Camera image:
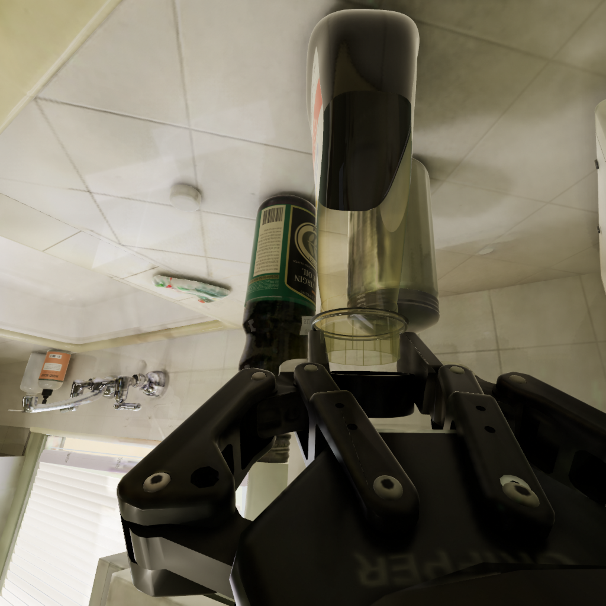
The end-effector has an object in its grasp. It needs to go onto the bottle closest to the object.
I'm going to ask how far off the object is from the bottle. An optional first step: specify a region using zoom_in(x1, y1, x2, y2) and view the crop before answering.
zoom_in(290, 300, 440, 450)
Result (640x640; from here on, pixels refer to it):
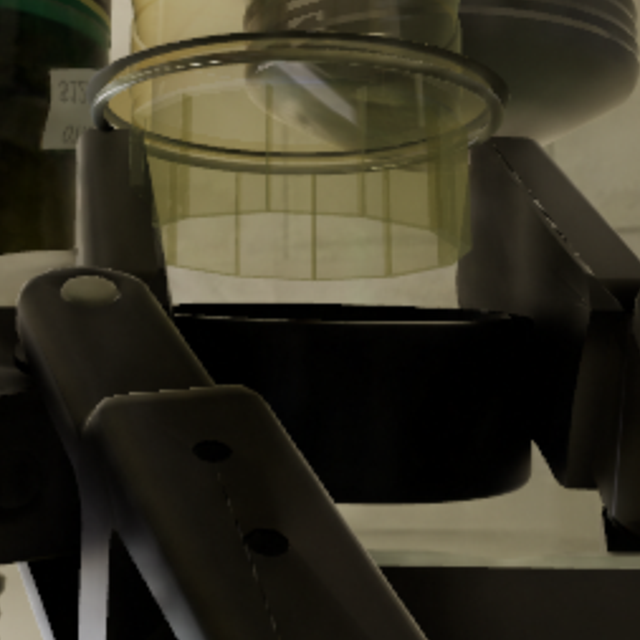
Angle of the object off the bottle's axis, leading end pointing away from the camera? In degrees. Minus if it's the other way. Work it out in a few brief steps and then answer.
If it were straight, the object would be seen about 80° from end-on
It's seen about 93° from end-on
Its tail end leans 93 - 80 = 13° further from the camera, so its leading end points nearer to the camera
=> -13
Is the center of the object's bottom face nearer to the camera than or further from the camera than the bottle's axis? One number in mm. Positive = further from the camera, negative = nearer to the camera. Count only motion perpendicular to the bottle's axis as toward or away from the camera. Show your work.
Leading end at [326, 310], bottle at [292, 249]
Gap along the axis ≈ 5.3 mm
Pushed straight on, it lands at [325, 259]
Its miss has a component of 9.2 px further from the camera
Scale that way ≈ 1.98 px/mm
Offset = 9.2 / 1.98 = 4.6 mm
=> +4.6
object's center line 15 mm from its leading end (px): [327, 461]
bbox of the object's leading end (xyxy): [129, 300, 532, 323]
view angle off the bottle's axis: 78°
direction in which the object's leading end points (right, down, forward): [0.02, -0.99, 0.15]
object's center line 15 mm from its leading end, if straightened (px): [328, 462]
